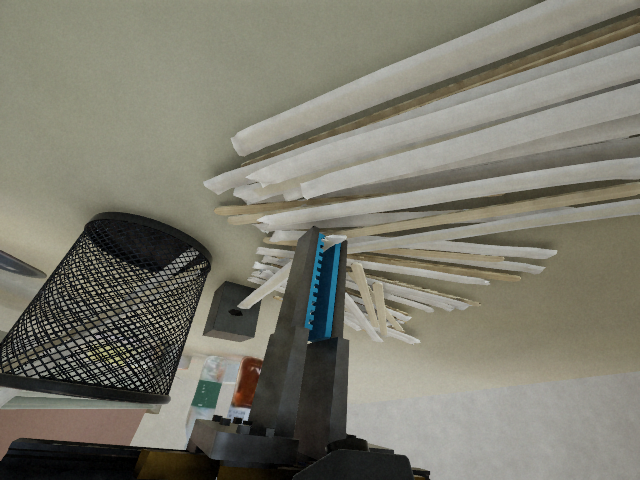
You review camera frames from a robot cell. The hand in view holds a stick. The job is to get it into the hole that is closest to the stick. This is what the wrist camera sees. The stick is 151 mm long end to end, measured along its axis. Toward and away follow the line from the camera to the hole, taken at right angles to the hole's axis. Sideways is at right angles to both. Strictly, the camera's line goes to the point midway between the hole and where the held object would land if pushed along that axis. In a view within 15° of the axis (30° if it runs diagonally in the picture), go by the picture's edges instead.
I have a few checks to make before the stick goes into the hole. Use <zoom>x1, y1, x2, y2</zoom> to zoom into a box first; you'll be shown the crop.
<zoom>200, 240, 300, 340</zoom>
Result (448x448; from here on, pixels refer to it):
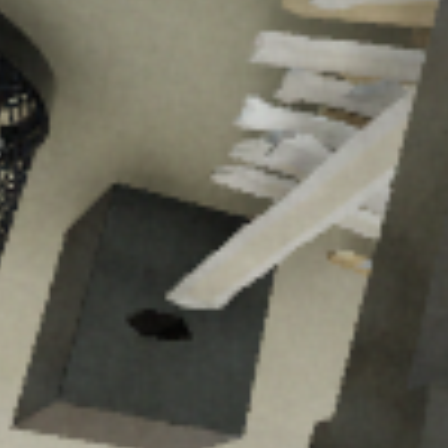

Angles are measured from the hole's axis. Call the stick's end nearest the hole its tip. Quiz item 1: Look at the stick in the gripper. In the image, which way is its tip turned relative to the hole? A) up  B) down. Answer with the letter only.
B

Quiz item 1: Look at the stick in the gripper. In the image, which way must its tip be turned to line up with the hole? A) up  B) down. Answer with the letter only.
A

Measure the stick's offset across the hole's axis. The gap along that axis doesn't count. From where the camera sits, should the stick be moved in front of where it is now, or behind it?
in front

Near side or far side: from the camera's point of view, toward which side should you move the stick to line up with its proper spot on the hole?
Near side

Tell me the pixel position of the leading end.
(190, 302)

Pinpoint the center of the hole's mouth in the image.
(160, 326)

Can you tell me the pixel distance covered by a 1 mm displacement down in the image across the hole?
5.2

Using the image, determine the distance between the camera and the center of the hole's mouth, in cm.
26.1 cm

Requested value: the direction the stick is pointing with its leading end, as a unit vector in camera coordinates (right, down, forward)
[-0.51, 0.41, 0.75]

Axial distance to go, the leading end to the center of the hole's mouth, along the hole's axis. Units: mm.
1 mm

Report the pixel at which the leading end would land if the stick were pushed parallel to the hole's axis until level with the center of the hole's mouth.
(188, 303)
